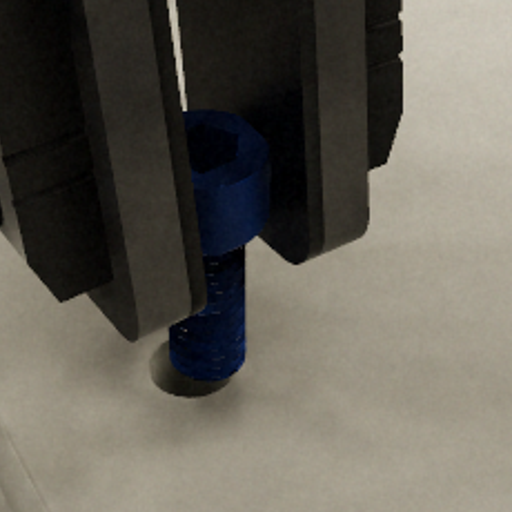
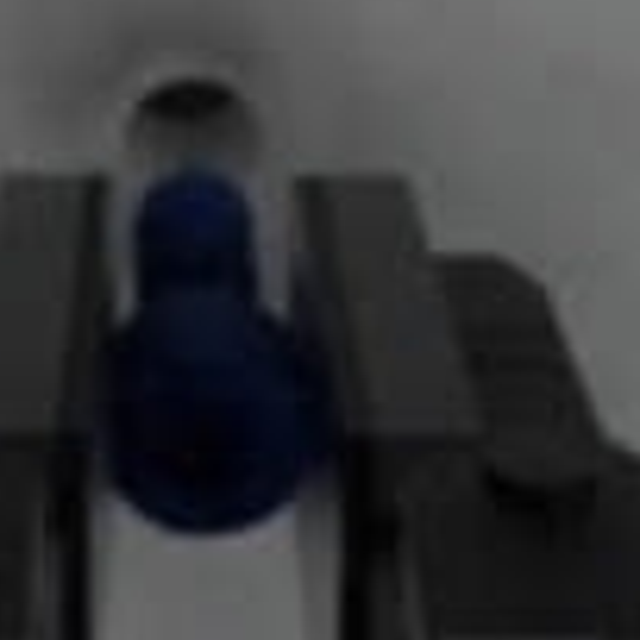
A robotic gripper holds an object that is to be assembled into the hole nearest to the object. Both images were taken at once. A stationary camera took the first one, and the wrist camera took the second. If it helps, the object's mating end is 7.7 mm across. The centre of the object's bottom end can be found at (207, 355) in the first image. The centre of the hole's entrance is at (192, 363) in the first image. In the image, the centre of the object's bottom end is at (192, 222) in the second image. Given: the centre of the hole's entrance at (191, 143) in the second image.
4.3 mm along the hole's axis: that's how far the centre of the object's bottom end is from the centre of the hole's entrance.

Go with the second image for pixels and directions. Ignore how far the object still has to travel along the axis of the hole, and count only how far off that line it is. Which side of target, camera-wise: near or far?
Far.
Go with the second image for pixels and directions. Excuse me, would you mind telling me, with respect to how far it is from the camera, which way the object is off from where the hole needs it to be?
Too far from the camera
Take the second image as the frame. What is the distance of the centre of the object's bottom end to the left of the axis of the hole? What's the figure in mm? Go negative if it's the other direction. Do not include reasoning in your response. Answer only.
0.5
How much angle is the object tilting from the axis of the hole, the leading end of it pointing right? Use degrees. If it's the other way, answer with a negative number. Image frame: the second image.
1.1
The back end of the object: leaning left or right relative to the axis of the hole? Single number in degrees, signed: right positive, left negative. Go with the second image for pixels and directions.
-1.1
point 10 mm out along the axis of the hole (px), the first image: (189, 291)
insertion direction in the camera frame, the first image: [-0.02, 0.84, 0.54]
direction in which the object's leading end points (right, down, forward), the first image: [-0.02, 0.82, 0.57]
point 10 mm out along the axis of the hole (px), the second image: (199, 211)
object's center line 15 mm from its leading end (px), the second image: (200, 341)
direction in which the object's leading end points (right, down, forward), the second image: [0.00, -0.35, 0.94]
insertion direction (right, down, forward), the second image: [-0.01, -0.32, 0.95]
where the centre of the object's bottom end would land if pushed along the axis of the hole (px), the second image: (189, 193)
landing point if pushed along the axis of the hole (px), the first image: (208, 385)
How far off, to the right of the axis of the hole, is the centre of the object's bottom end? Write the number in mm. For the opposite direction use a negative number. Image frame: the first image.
1.6
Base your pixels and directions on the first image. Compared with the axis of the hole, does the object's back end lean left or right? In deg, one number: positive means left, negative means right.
0.0
